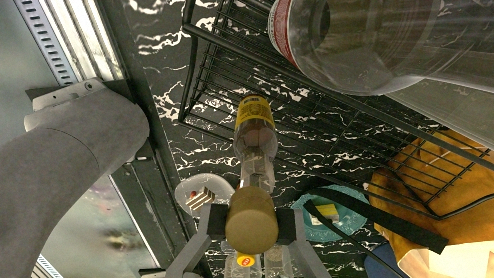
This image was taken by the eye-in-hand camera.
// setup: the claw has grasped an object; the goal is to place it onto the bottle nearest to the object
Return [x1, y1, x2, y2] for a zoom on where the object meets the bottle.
[200, 150, 320, 270]
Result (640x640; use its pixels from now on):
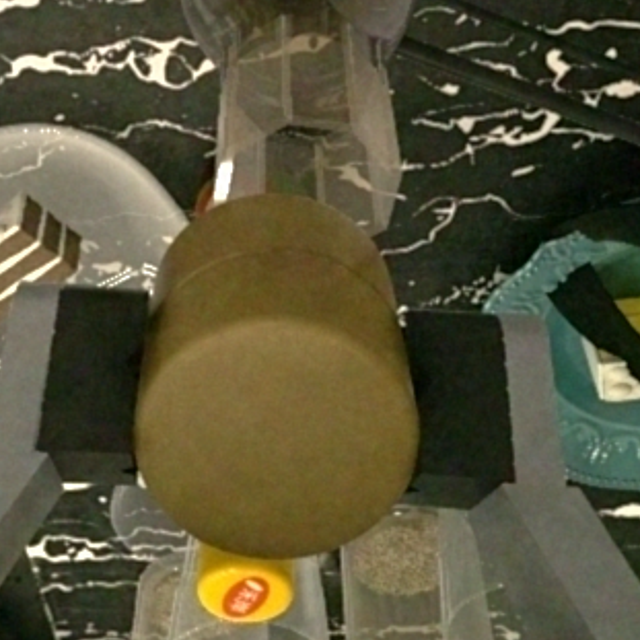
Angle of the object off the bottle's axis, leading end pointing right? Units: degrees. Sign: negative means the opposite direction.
-1
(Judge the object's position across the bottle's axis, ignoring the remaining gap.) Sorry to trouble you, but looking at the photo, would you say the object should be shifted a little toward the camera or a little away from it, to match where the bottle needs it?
toward
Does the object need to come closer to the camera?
Yes.
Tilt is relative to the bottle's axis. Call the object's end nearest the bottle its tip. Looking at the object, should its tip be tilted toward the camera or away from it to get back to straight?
toward
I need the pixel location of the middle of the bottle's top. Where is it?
(306, 190)
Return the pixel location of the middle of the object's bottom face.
(272, 299)
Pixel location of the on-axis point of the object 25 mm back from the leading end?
(276, 439)
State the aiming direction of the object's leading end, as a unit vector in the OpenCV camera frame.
[0.00, -0.25, 0.97]
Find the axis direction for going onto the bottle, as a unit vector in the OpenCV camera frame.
[0.02, -0.48, 0.88]
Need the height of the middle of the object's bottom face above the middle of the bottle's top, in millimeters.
8.3 mm
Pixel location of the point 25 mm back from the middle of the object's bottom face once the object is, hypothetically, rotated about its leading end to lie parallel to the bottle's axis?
(272, 484)
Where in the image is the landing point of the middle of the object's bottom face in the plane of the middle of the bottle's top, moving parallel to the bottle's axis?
(272, 250)
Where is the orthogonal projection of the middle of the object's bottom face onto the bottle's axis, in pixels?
(308, 237)
